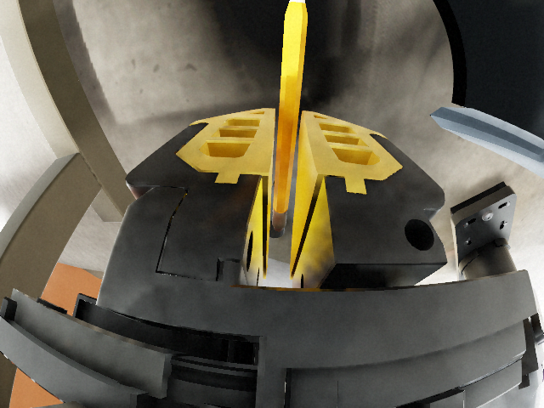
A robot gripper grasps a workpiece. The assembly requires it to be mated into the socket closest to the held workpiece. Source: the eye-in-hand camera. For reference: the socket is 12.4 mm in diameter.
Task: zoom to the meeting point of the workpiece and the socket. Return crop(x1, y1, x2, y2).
crop(230, 180, 330, 280)
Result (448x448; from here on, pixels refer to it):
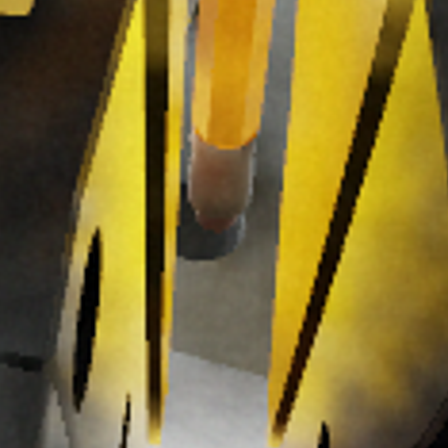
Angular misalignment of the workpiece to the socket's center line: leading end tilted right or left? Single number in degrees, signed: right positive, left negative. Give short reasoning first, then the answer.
Leading end at (216, 216)
30 mm back along its center line: (234, 29)
If it were straight, that would be at (249, 44)
The difference has a component of 17.2 px left
At about 9.42 px/mm, that's 17.2 / 9.42 = 1.8 mm
Its rear end leans asin(1.8 / 30) = 3° that way, so its leading end points right
Final answer: 3
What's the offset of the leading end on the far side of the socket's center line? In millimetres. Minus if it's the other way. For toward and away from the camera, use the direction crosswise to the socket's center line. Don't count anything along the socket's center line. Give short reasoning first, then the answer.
Leading end at (216, 216), socket at (196, 220)
Gap along the axis ≈ 0.2 mm
Pushed straight in, it lands at (216, 218)
Its miss has a component of 5.7 px away from the camera
Scale that way ≈ 6.28 px/mm
Offset = 5.7 / 6.28 = 0.9 mm
Final answer: 0.9
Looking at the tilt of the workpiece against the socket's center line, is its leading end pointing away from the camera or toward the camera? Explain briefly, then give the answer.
If it were straight, the workpiece would be seen about 38° from end-on
It's seen about 42° from end-on
Its rear end leans 42 - 38 = 4° away from the camera, so its leading end points toward the camera
Final answer: toward
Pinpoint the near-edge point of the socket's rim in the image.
(188, 260)
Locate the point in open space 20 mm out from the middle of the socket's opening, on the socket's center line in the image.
(214, 112)
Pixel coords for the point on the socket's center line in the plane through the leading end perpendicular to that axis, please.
(196, 219)
